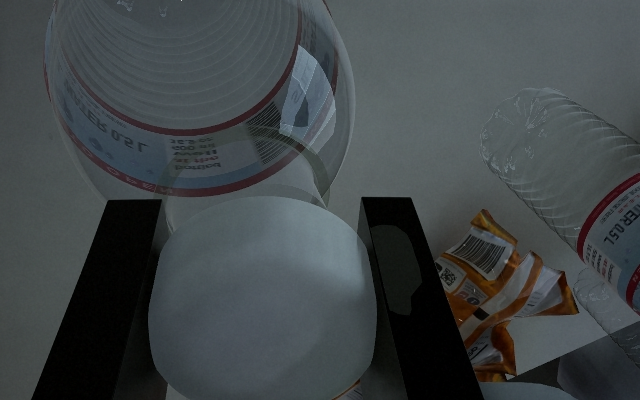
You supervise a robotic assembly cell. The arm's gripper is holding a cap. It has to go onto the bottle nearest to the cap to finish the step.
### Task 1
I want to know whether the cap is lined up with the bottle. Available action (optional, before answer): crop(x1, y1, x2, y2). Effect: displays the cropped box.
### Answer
crop(70, 80, 390, 400)
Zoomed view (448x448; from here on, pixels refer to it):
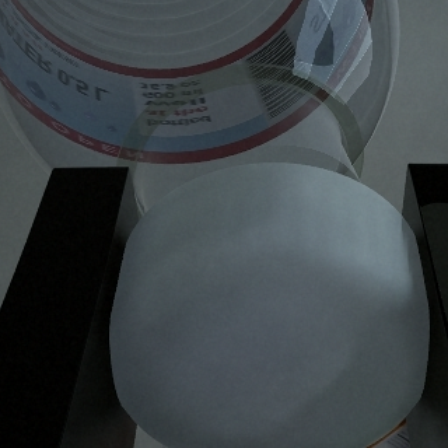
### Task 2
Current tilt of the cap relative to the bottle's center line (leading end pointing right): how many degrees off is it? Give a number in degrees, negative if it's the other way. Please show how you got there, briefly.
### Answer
Leading end at [274, 282]
10 mm back along its center line: [273, 364]
If it were straight, that would be at [300, 365]
The difference has a component of 25.1 px left
At about 11.96 px/mm, that's 25.1 / 11.96 = 2.1 mm
Its tail end leans asin(2.1 / 10) = 12° that way, so its leading end points right
So: +12
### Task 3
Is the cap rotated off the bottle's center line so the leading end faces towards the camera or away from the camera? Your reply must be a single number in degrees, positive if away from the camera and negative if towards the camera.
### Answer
+5
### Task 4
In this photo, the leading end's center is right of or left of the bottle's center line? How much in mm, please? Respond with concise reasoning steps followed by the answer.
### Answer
Leading end at [274, 282], bottle at [264, 236]
Gap along the axis ≈ 6.2 mm
Pushed straight on, it lands at [261, 239]
Its miss has a component of 3.8 px left
Scale that way ≈ 9.97 px/mm
Offset = 3.8 / 9.97 = 0.4 mm
So: left, 0.4 mm
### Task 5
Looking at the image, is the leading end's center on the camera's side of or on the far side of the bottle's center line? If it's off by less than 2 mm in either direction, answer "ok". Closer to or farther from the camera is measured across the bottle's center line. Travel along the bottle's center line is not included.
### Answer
ok
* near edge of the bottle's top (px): [237, 150]
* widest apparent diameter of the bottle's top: 224 px
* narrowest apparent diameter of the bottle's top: 161 px
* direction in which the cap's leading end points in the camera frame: [-0.07, -0.57, 0.82]
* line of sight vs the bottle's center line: 43°
